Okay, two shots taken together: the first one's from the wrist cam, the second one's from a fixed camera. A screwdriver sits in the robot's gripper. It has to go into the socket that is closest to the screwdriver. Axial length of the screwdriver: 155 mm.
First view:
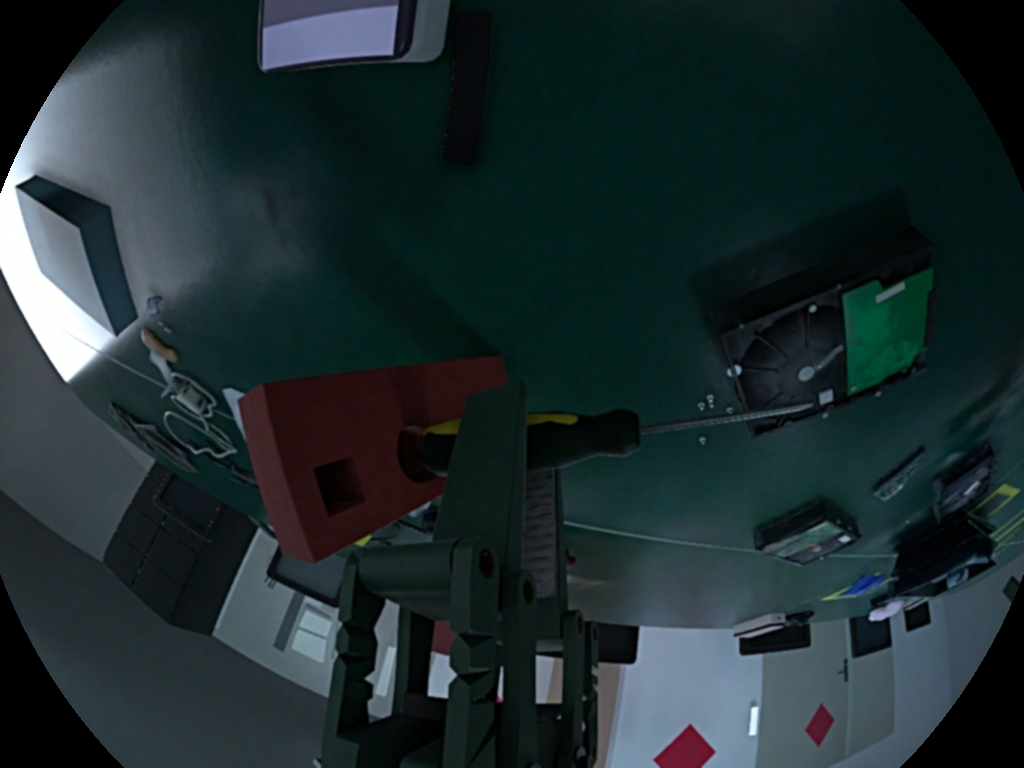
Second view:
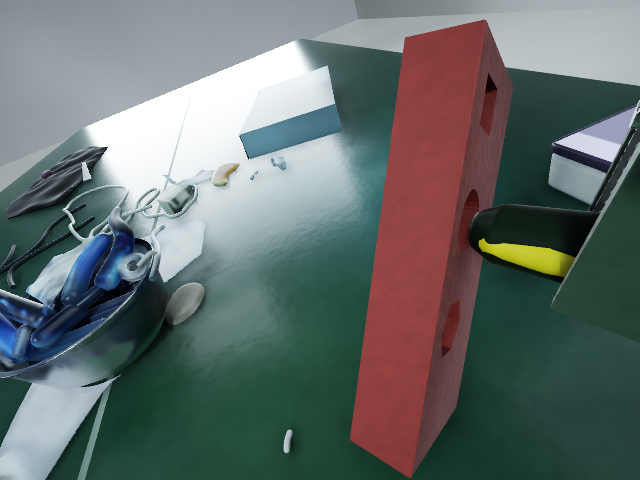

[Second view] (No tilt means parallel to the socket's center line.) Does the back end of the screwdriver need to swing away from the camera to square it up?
Yes

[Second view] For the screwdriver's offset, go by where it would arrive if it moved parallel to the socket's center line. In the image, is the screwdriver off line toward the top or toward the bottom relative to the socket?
Toward the bottom

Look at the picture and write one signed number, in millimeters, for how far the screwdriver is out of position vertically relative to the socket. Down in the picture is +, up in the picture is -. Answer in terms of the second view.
+2.5 mm

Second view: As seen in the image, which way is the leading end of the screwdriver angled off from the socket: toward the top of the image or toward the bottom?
top

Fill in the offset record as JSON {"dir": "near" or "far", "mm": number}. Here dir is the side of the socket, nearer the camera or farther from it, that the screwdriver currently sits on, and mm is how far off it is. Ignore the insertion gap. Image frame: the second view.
{"dir": "far", "mm": 1.4}

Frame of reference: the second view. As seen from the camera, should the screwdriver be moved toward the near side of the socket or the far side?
near
